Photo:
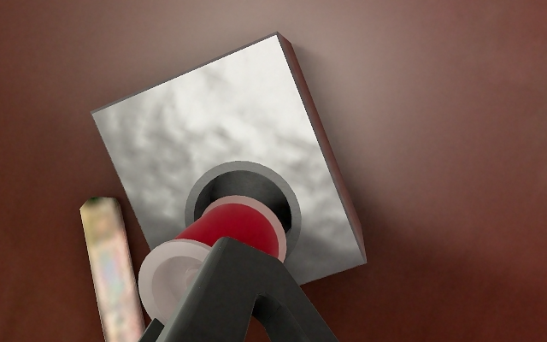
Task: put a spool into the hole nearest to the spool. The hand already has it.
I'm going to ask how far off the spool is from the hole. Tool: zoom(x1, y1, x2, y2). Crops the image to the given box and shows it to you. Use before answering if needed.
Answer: zoom(120, 150, 310, 340)
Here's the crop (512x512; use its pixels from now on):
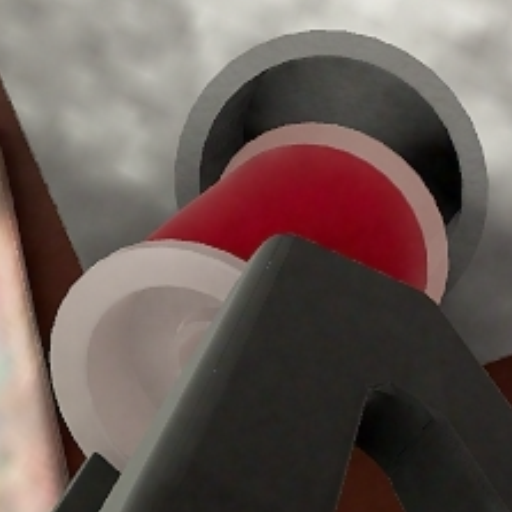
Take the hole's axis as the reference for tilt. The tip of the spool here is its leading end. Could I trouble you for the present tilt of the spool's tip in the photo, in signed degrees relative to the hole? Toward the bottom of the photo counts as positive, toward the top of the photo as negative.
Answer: -7°
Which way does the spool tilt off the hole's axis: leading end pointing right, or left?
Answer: Right
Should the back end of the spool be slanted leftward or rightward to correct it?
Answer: It should be slanted rightward.
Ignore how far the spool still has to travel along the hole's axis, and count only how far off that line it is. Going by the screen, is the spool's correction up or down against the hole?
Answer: The correction is up on the screen.
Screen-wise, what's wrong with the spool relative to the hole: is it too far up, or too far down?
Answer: It's too far down on the screen.
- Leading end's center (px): [330, 240]
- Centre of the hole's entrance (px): [329, 187]
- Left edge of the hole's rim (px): [198, 183]
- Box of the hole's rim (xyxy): [199, 55, 462, 314]
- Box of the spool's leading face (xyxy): [216, 120, 450, 353]
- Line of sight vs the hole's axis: 19 degrees
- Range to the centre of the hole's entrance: 12.8 cm
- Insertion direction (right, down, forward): [0.13, -0.17, 0.98]
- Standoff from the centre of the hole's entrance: 5 mm
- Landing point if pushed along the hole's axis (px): [339, 224]
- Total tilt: 13 degrees
